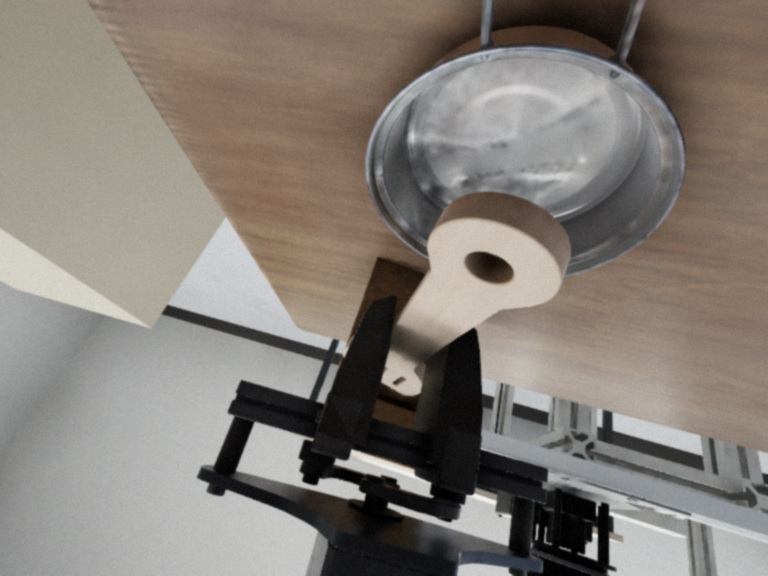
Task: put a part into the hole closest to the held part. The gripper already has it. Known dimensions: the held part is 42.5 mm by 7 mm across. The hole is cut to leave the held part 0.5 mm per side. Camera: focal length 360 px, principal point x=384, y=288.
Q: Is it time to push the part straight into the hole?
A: No. Swing the part's back end 4° up in the image, pivoting on its leading end. Roll it 11° counterclockwise, as seen from its back end. Move the part 7 mm right and 11 mm down in the image. Then guide it straight in.
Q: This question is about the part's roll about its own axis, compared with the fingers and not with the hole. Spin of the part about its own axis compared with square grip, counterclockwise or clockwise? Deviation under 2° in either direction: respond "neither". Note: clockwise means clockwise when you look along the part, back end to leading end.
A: Clockwise
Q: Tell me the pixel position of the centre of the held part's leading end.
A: x=377, y=372
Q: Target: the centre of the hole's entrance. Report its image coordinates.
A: x=388, y=395
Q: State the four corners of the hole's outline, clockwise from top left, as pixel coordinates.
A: x=352, y=375, x=426, y=400, x=423, y=415, x=348, y=389
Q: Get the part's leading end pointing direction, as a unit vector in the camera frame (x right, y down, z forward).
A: [-0.17, 0.37, 0.91]
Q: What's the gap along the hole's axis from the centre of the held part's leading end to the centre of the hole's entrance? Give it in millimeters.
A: 5 mm
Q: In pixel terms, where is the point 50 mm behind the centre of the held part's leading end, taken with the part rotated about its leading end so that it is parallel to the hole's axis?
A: x=399, y=346
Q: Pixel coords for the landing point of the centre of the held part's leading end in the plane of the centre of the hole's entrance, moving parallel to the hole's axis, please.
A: x=375, y=374
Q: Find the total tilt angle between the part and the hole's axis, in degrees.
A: 4°
